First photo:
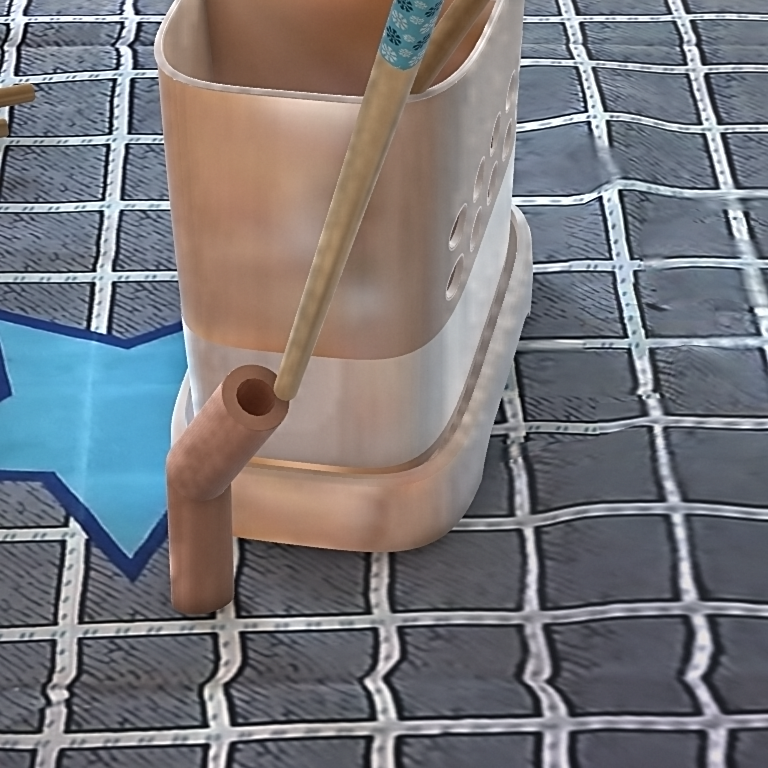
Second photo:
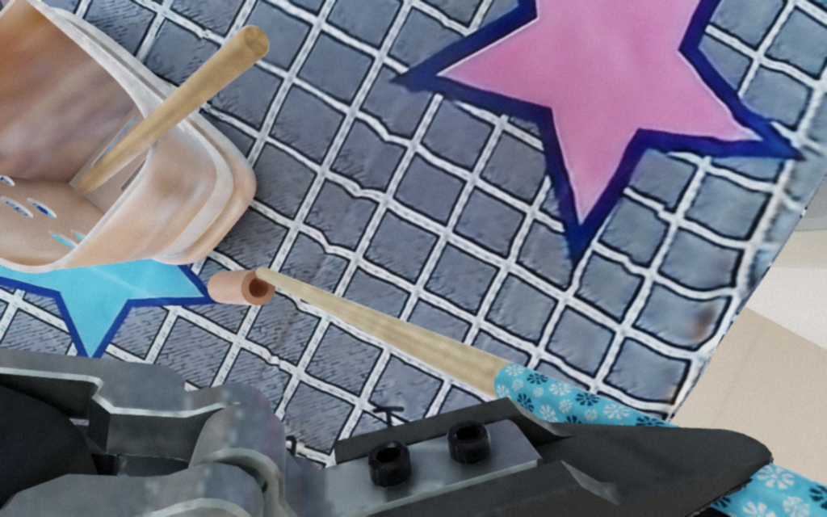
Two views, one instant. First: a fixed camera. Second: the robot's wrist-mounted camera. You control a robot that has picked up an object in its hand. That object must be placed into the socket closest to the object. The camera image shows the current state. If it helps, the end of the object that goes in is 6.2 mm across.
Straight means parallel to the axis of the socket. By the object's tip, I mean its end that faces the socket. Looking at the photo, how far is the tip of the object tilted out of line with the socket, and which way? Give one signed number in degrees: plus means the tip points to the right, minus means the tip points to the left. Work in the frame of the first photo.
10.5°
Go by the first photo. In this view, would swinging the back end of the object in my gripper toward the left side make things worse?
Yes
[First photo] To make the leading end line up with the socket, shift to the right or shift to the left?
left
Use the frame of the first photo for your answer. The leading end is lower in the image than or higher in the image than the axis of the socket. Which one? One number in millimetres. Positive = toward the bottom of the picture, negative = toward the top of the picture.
-2.2
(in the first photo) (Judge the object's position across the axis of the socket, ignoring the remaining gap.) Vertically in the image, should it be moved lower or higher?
Lower
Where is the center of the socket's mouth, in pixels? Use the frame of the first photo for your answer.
(255, 397)
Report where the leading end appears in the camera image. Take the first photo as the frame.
(285, 391)
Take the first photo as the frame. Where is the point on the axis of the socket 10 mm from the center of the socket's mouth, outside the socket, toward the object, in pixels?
(269, 380)
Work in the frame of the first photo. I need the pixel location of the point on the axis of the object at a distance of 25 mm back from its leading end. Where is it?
(300, 347)
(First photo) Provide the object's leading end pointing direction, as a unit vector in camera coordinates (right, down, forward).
[-0.17, 0.40, 0.90]
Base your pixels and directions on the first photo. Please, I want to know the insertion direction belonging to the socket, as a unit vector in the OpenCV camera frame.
[-0.35, 0.38, 0.86]
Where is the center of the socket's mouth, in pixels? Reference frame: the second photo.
(258, 287)
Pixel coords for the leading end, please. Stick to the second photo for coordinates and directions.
(260, 272)
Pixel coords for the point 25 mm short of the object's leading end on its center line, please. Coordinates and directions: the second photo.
(280, 280)
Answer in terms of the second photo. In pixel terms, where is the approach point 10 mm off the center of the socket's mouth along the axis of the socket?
(267, 287)
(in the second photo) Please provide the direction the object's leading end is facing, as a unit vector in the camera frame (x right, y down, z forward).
[-0.58, -0.13, 0.80]
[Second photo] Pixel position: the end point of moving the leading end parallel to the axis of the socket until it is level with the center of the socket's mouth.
(260, 272)
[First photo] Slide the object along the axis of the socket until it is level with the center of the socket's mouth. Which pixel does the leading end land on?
(283, 392)
